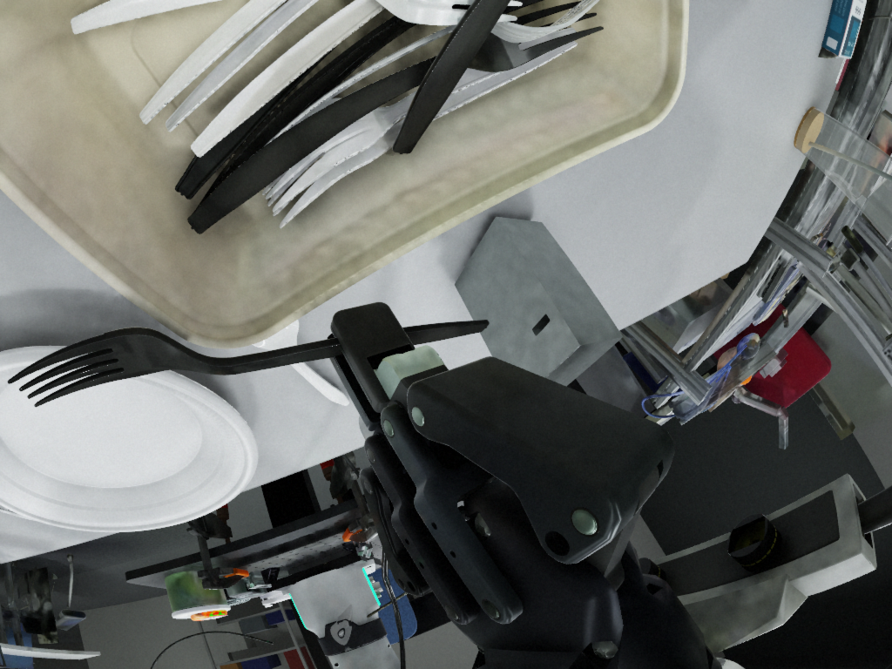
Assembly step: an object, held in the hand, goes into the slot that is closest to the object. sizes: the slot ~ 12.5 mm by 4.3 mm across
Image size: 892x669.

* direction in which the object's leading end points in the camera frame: [0.83, -0.14, 0.54]
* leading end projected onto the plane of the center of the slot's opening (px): [535, 320]
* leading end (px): [486, 325]
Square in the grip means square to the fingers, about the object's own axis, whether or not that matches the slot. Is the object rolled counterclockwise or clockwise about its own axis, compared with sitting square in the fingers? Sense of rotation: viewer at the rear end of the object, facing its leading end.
clockwise
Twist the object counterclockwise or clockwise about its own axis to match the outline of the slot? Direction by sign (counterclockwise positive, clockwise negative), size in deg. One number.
6
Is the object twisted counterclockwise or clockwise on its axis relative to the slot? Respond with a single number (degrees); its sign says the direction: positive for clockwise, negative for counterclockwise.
6
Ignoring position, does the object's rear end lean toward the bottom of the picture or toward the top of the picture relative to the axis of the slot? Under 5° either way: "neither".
neither
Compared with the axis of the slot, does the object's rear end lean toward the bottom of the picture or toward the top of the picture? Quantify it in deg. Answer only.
down, 2°
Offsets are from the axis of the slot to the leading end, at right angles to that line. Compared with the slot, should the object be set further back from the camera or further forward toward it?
Further forward
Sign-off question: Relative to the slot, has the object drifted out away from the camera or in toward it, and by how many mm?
Out away from the camera, 3 mm
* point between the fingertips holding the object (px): [355, 324]
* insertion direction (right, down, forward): [0.84, -0.10, 0.54]
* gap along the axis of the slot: 30 mm
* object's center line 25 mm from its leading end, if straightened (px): [436, 331]
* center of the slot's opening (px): [540, 325]
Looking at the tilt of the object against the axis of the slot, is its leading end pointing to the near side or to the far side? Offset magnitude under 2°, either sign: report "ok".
ok
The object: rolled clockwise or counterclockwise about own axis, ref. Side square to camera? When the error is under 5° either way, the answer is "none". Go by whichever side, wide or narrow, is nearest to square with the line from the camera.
counterclockwise
